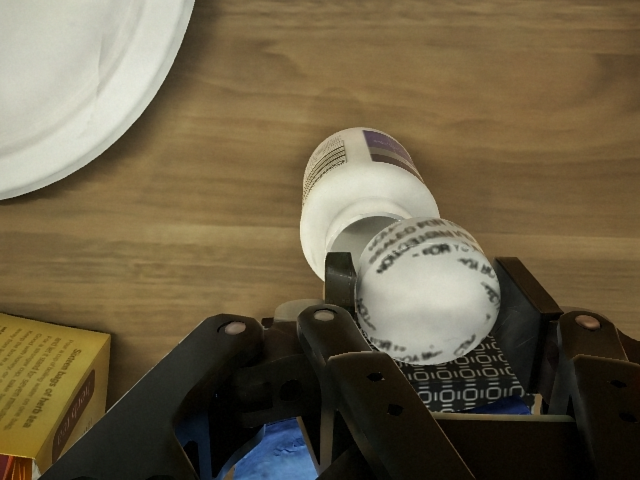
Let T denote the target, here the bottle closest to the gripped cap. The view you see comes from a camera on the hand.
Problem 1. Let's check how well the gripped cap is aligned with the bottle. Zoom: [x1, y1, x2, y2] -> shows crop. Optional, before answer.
[220, 80, 560, 420]
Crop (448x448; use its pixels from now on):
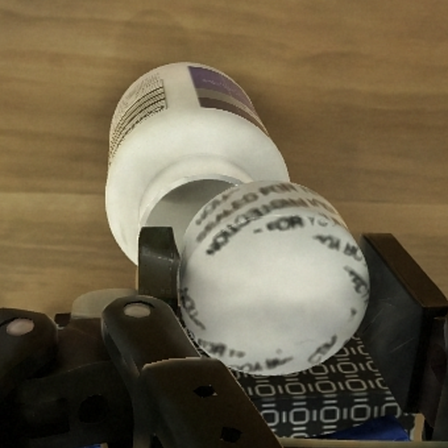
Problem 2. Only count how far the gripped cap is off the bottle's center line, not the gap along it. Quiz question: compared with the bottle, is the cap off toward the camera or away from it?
Away from it
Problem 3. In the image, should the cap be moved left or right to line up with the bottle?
Left
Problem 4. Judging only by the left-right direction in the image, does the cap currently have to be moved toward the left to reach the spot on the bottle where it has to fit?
Yes
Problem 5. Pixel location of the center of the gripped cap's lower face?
x=264, y=257
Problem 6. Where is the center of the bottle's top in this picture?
x=206, y=238
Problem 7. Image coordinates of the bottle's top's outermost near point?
x=187, y=176
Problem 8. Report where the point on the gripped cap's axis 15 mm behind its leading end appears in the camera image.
x=276, y=293
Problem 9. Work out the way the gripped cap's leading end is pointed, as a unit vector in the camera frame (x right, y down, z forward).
[0.00, -0.43, 0.90]
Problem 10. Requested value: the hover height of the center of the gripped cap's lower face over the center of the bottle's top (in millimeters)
3.0 mm
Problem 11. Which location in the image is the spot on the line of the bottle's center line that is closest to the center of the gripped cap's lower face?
x=207, y=244
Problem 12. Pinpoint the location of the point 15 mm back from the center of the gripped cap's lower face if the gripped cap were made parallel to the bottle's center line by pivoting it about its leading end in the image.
x=276, y=289
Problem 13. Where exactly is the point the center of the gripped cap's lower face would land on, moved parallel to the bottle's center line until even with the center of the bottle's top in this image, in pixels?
x=262, y=251
